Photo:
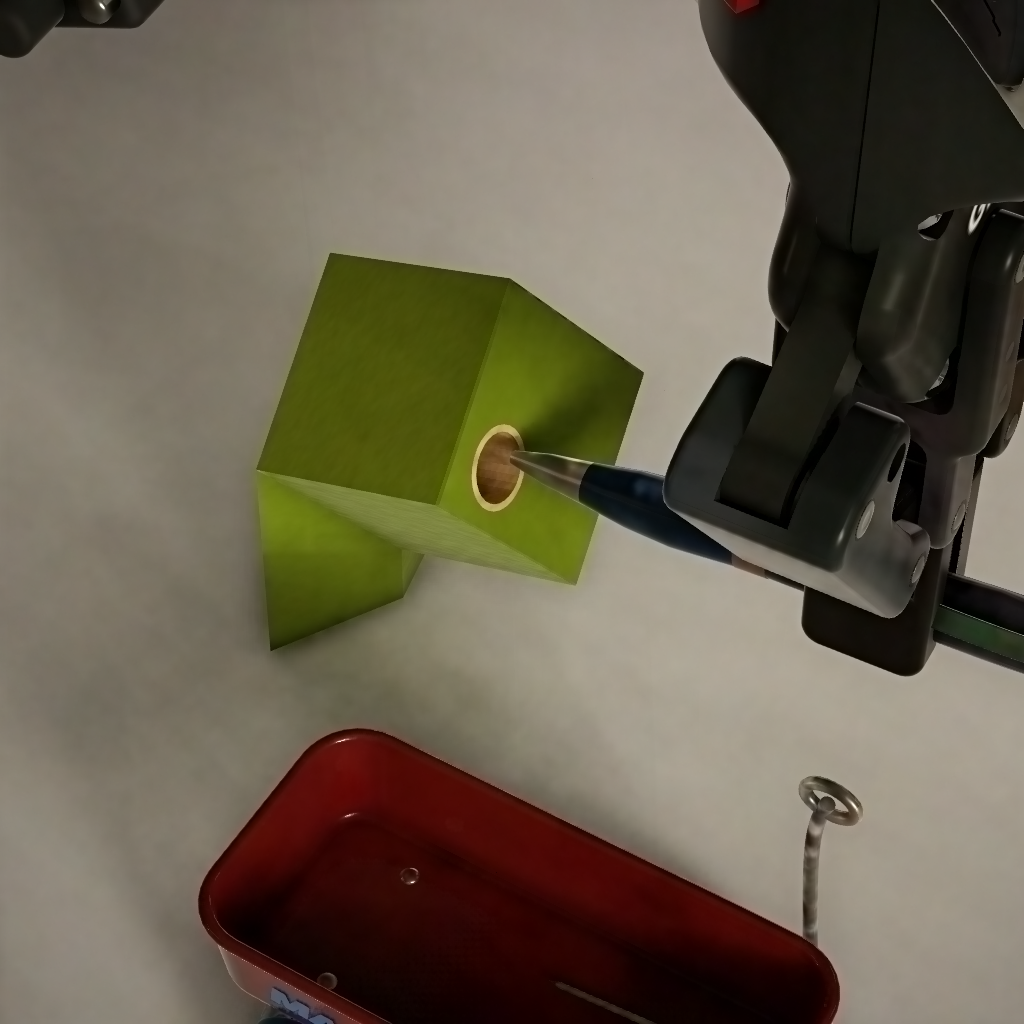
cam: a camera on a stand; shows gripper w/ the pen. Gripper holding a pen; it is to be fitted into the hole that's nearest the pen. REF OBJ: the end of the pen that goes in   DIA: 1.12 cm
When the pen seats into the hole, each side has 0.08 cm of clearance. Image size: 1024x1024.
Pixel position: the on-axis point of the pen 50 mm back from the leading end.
(772, 547)

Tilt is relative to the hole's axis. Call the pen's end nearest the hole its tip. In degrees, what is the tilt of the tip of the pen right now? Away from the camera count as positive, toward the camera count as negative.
-13°

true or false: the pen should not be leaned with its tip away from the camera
false

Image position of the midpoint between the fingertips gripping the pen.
(878, 618)

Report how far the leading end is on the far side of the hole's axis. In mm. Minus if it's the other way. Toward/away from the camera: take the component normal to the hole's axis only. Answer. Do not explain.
+1.0

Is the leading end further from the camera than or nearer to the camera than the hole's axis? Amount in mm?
further, 1.0 mm

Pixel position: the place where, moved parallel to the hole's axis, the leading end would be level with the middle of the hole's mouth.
(504, 455)

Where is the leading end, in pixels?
(513, 456)

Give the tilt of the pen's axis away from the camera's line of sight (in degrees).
67°

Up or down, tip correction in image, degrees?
Down 8°

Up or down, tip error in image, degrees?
Up 8°

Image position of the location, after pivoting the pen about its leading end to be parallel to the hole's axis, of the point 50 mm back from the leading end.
(754, 501)

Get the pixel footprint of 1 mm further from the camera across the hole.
3.4

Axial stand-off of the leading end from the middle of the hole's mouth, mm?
1.8 mm

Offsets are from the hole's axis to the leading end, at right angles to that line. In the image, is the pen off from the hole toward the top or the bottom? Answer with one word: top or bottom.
top

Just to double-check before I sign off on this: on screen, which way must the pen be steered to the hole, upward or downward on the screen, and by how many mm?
Downward, 2.3 mm

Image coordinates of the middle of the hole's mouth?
(498, 468)

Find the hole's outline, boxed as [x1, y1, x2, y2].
[476, 431, 520, 504]

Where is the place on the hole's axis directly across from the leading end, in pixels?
(507, 469)
